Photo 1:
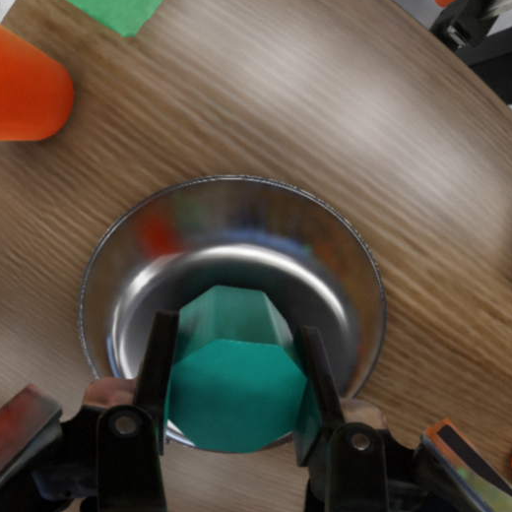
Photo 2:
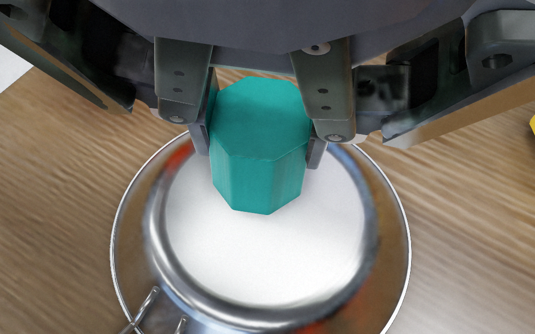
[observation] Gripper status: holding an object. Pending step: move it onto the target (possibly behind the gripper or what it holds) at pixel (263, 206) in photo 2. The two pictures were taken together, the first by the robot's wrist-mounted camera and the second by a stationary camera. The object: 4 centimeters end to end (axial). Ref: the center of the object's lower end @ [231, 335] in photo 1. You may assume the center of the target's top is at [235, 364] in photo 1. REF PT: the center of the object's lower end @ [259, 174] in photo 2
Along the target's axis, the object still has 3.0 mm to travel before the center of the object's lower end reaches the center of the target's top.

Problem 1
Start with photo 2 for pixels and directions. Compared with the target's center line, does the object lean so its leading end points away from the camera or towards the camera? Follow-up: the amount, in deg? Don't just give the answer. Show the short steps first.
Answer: If it were straight, the object would be seen about 31° from end-on
It's seen about 31° from end-on
Its tail end leans 31 - 31 = 0°
Final answer: 0°
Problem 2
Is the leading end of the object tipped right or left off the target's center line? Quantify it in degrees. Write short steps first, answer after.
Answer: Leading end at [259, 174]
30 mm back along its center line: [261, 133]
If it were straight, that would be at [260, 133]
The difference has a component of 1.1 px right
At about 2.68 px/mm, that's 1.1 / 2.68 = 0.4 mm
Its tail end leans asin(0.4 / 30) = 1° that way, so its leading end points left
Final answer: left, 1°
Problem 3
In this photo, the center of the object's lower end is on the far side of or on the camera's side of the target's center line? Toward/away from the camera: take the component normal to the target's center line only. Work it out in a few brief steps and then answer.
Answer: Photo 2: leading end at [259, 174], target at [263, 206]
Photo 1: leading end at [231, 335], target at [235, 364]
Let g be the gap along the axis, d the offset away from photo 2's camera, and s the offset to the right in photo 2
s ≈ -2.3 mm
In photo 2 it looks 13.2 mm out along the axis: 0.46 g + 0.89 d + 0.01 s = 13.2
In photo 1 it looks -10.1 mm out along the axis: 0.51 g - 0.86 d + 0.08 s = -10.1
Solving: g = 3.0 mm, d = 13.3 mm
Final answer: far side
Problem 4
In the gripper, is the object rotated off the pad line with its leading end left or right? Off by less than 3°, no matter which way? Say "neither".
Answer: neither
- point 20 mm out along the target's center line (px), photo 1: [238, 394]
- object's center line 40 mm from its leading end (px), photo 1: [236, 401]
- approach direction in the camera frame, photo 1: [-0.13, -0.10, 0.99]
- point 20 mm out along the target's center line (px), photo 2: [264, 182]
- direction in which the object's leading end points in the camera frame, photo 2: [-0.04, 0.53, 0.85]
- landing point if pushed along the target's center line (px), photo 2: [259, 178]
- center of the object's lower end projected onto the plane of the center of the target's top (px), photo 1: [230, 332]
